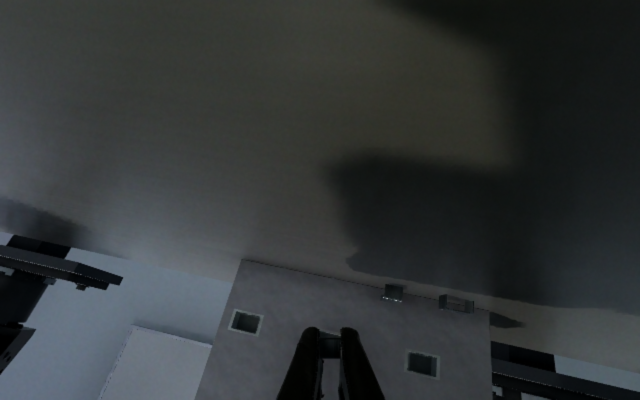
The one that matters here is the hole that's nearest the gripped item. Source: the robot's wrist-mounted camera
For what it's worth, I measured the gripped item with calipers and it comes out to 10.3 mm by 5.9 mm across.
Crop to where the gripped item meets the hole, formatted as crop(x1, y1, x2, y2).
crop(280, 300, 380, 400)
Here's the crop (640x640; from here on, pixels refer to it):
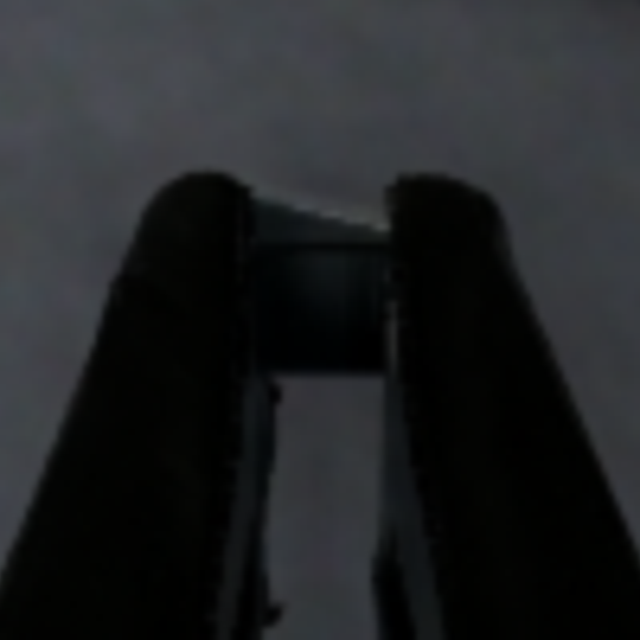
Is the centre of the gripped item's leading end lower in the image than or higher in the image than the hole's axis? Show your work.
Leading end at [317, 301], hole at [324, 271]
Gap along the axis ≈ 27.2 mm
Pushed straight in, it lands at [320, 301]
Its miss has a component of 29.9 px toward the bottom of the picture
Scale that way ≈ 16.63 px/mm
Offset = 29.9 / 16.63 = 1.8 mm
Answer: Lower
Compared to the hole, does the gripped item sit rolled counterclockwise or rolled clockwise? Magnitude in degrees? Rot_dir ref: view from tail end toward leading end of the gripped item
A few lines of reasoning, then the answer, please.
Across its leading end, its midline runs from [221, 301] to [413, 301]
Matched to the hole, that would run from [224, 279] to [411, 323]
So it's rolled about 12° counterclockwise
Answer: 12° counterclockwise
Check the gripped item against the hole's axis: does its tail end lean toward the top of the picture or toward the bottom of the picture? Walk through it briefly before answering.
Leading end at [317, 301]
10 mm back along its center line: [319, 318]
If it were straight, that would be at [315, 301]
The difference has a component of 16.9 px toward the bottom of the picture
At about 22.83 px/mm, that's 16.9 / 22.83 = 0.7 mm
Its tail end leans asin(0.7 / 10) = 4° that way, so its leading end points toward the top of the picture
Answer: Down
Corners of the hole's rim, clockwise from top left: [251, 194], [418, 233], [399, 350], [228, 309]
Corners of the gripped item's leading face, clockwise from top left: [222, 240], [411, 240], [414, 363], [221, 363]
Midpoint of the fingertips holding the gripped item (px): [319, 259]
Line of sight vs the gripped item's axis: 4°
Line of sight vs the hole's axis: 1°
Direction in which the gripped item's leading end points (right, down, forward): [0.02, 0.38, 0.93]
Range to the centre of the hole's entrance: 14.1 cm
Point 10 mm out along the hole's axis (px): [323, 269]
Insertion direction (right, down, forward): [0.04, 0.45, 0.89]
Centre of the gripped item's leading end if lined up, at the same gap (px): [321, 264]
